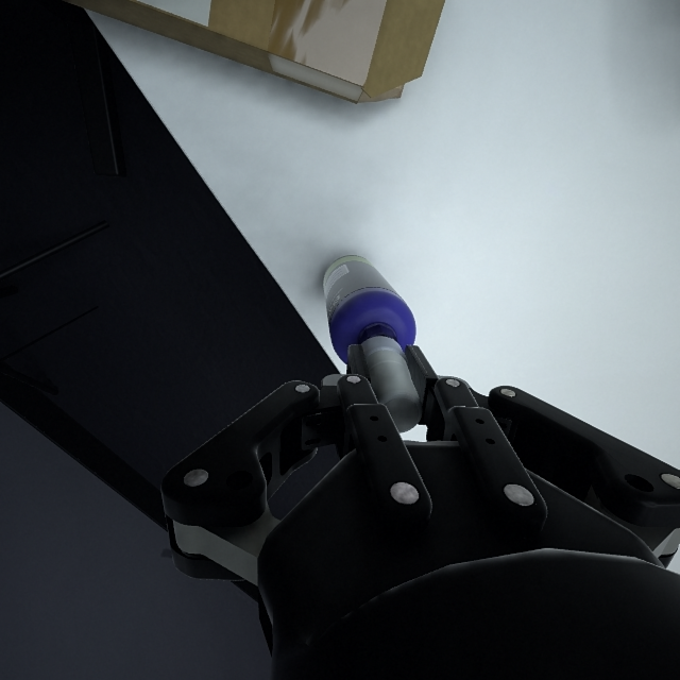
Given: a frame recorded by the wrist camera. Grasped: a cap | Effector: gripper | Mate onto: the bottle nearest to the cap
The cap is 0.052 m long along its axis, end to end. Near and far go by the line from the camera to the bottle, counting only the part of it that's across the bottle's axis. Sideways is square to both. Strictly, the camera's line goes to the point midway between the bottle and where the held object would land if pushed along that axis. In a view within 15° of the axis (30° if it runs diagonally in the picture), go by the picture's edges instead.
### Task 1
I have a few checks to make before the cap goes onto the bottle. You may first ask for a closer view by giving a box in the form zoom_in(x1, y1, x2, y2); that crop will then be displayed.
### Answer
zoom_in(310, 290, 470, 450)
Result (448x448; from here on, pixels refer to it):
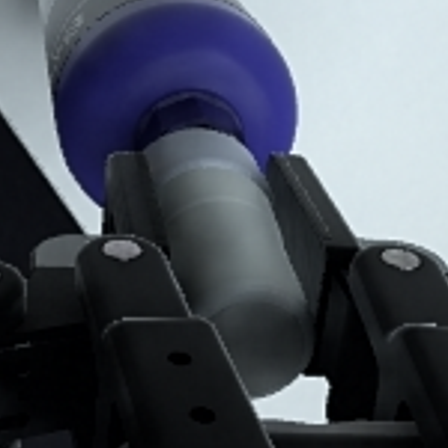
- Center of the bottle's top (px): (199, 166)
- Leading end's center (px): (192, 191)
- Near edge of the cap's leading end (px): (167, 133)
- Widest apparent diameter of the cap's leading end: 138 px
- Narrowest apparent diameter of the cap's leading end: 123 px
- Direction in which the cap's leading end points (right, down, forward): [-0.05, -0.37, 0.93]
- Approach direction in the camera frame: [-0.07, -0.38, 0.92]
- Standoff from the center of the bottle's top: 1 mm
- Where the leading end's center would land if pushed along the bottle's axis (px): (191, 189)

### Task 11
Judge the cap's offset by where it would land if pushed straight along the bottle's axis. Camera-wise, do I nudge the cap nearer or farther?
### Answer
nearer

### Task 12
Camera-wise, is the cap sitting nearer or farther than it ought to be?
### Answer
farther

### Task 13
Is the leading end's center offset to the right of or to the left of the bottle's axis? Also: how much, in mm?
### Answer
Left, 3 mm

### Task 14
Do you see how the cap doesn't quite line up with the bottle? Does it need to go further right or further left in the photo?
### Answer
It needs to go further right.

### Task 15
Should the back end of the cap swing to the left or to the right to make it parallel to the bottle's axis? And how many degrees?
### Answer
Right, 1°
